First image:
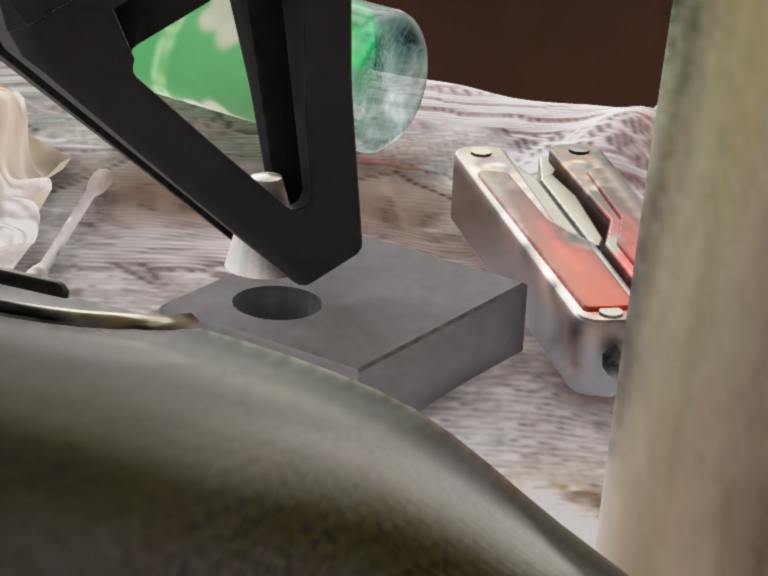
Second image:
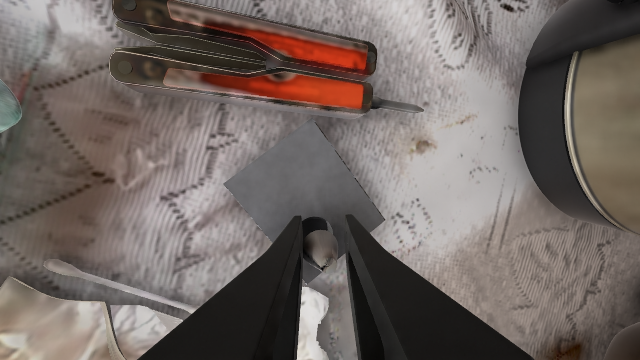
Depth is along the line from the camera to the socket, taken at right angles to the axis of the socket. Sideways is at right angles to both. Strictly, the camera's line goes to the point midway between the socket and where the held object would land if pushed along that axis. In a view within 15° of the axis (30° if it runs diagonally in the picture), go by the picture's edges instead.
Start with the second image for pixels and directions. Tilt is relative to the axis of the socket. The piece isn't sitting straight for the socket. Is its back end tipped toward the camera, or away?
Away
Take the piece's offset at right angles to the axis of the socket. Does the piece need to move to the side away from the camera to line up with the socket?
No
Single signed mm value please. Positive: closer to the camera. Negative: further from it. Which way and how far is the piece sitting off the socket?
-3.1
